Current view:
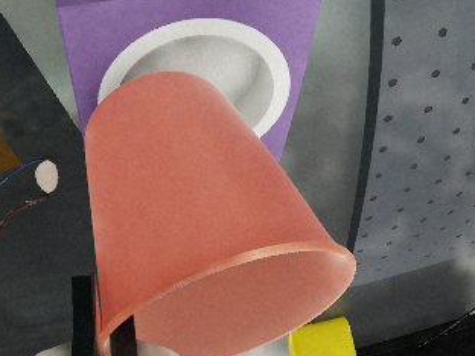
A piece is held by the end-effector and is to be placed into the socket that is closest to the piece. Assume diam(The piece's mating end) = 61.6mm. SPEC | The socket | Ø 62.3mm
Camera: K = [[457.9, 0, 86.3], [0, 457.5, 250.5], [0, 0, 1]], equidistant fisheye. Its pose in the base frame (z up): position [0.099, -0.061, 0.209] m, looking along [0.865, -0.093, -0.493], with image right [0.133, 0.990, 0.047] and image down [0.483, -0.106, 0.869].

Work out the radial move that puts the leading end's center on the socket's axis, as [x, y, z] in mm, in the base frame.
[-7.5, 16.5, 0.0]

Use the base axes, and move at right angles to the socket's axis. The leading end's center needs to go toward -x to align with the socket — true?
yes

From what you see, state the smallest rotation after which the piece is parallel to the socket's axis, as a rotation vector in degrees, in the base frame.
[8, 1, 0]

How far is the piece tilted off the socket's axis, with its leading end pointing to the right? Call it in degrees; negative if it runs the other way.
-8

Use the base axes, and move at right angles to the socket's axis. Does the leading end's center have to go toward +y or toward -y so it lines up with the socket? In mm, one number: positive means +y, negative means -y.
16.5

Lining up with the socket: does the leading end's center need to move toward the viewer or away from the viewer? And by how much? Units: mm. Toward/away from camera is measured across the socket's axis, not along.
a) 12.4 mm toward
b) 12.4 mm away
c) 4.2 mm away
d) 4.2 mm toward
d

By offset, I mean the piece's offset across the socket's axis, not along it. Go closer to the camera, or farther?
Closer.

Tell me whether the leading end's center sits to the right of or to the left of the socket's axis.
left
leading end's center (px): [156, 127]
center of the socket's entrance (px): [196, 101]
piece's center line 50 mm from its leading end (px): [198, 232]
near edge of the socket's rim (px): [182, 37]
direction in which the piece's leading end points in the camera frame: [-0.19, -0.83, 0.52]
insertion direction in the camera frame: [-0.05, -0.87, 0.49]
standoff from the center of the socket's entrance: 4.6 mm
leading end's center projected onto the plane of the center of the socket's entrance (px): [154, 119]
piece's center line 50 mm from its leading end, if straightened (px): [176, 237]
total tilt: 8 degrees
